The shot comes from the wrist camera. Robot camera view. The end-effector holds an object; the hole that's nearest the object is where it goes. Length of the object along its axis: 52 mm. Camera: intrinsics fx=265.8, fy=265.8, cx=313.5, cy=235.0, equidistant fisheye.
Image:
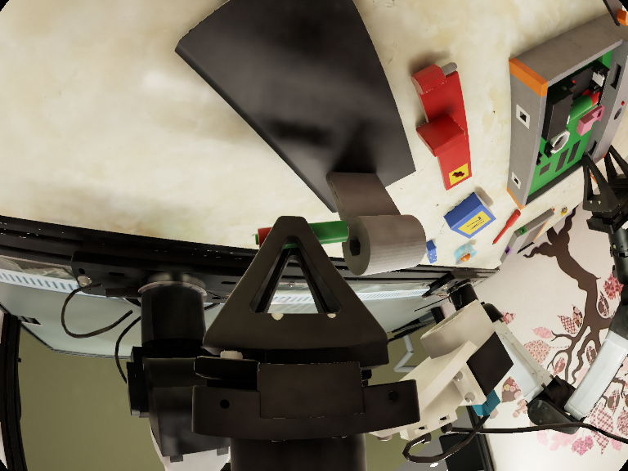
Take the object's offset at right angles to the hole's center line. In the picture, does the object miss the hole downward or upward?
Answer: It misses upward in the picture.
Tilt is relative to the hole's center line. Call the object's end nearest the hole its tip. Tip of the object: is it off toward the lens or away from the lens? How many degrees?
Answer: Toward the lens, 6°
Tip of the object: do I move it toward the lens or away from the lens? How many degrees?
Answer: Away from the lens, 6°
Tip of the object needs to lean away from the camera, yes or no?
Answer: Yes
